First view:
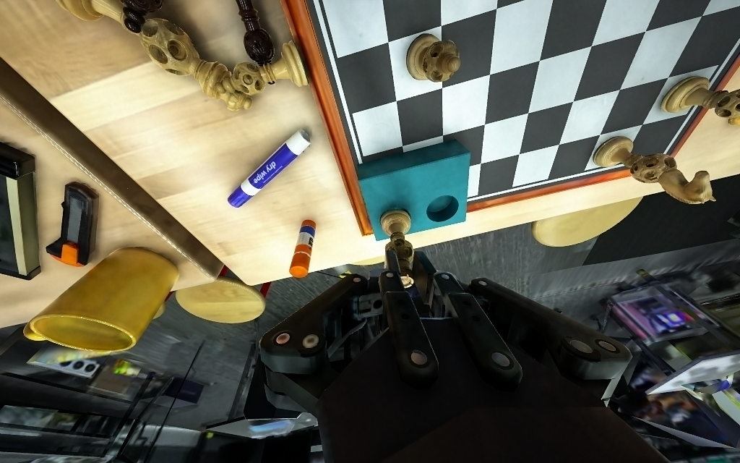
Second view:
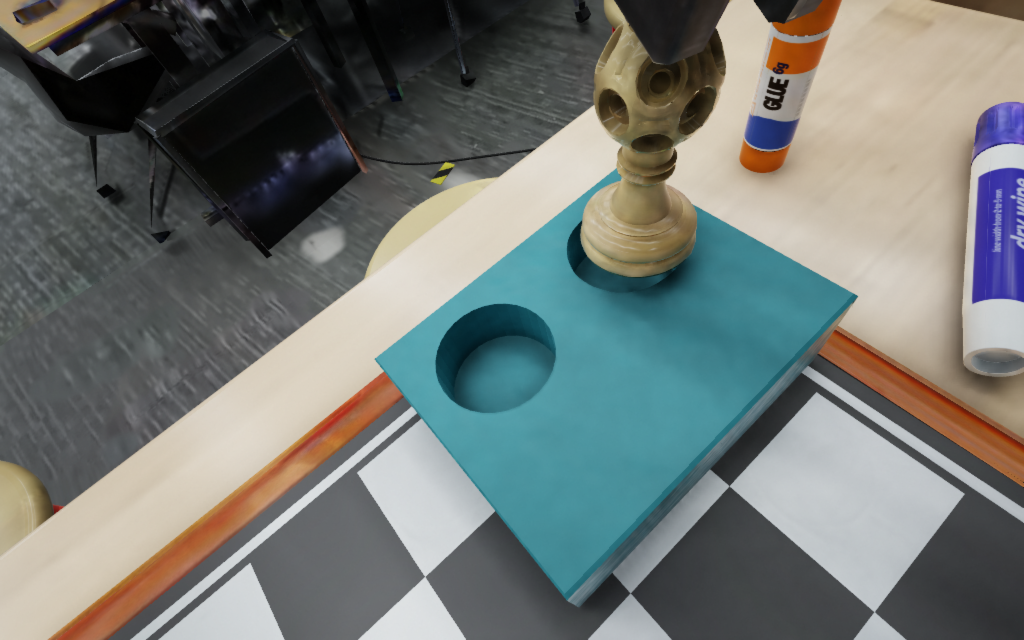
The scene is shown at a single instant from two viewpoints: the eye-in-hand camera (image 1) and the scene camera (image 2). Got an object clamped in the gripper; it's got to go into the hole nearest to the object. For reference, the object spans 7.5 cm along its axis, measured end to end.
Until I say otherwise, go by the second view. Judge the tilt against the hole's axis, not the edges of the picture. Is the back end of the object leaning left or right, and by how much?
Right, 3.1°
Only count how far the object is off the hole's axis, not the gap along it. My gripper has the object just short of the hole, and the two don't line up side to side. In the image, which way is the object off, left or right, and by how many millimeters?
Right, 3.5 mm
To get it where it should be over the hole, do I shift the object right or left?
left
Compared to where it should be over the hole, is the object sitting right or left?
right
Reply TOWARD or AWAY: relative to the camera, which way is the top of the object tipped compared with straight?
AWAY
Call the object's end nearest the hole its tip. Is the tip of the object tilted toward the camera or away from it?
toward
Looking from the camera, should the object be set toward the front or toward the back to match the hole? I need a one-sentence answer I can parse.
It should be set toward the back.
